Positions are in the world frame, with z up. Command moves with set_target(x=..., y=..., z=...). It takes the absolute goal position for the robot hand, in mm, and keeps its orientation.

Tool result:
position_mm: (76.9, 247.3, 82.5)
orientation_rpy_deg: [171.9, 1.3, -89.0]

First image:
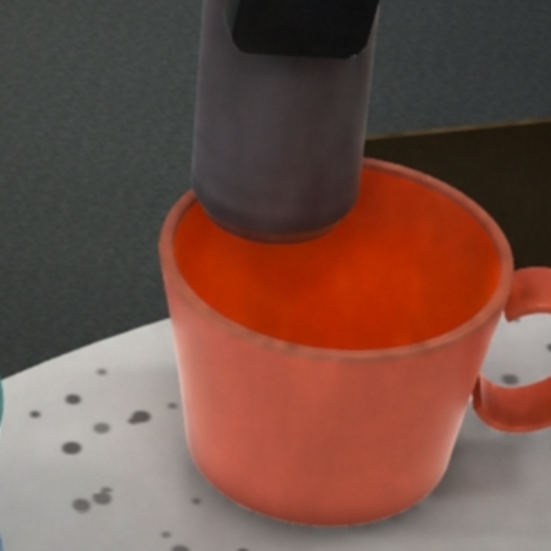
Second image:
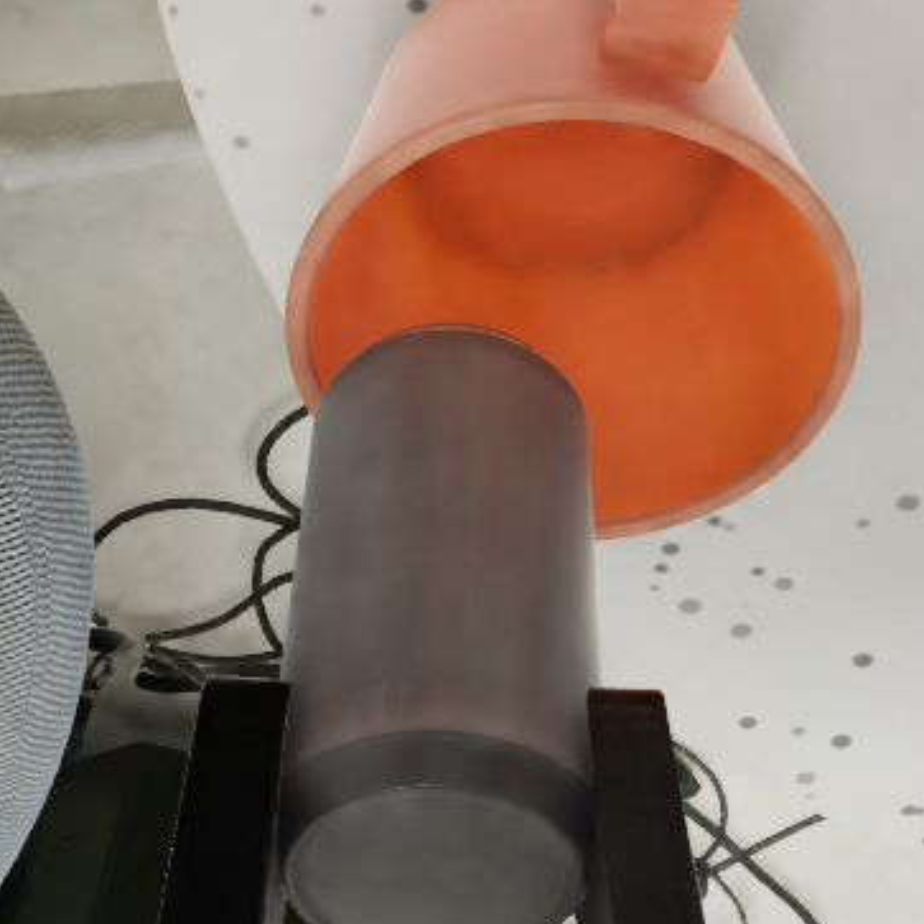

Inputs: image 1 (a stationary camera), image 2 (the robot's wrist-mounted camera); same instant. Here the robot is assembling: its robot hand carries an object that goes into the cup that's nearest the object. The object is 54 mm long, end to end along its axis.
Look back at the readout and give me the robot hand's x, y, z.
(76.9, 247.3, 82.5)
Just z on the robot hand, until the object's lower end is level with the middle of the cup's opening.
set_target(x=76.9, y=247.3, z=80.7)
